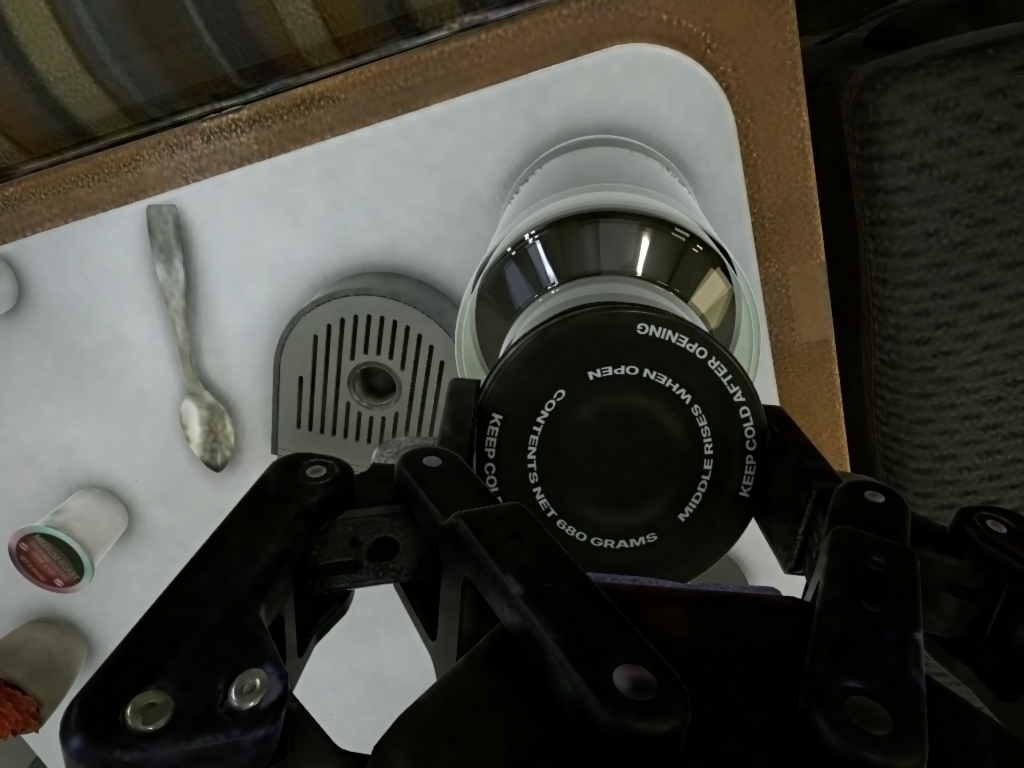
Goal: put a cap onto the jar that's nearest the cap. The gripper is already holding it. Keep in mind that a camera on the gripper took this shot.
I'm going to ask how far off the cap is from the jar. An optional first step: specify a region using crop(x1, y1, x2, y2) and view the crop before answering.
crop(370, 160, 910, 700)
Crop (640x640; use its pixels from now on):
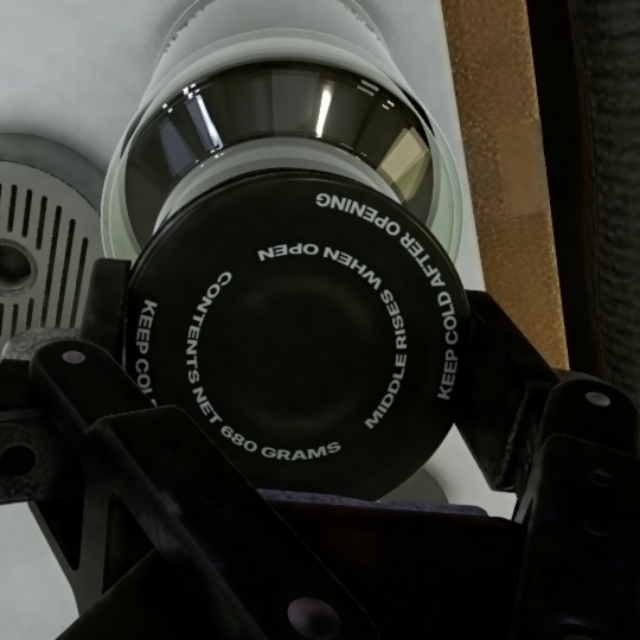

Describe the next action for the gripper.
Tilt the cap's back end 9.3° left and 17.7° away from the camera, pivoting on its leading end. Then slide it straight on.
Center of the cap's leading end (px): [287, 342]
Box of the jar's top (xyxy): [145, 158, 422, 403]
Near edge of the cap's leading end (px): [268, 169]
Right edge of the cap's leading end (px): [458, 328]
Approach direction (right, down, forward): [0.10, -0.44, 0.89]
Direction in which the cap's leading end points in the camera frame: [-0.04, -0.13, 0.99]
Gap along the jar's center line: 21.5 mm
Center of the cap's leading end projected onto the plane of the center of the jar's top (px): [284, 291]
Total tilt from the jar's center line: 20.0°
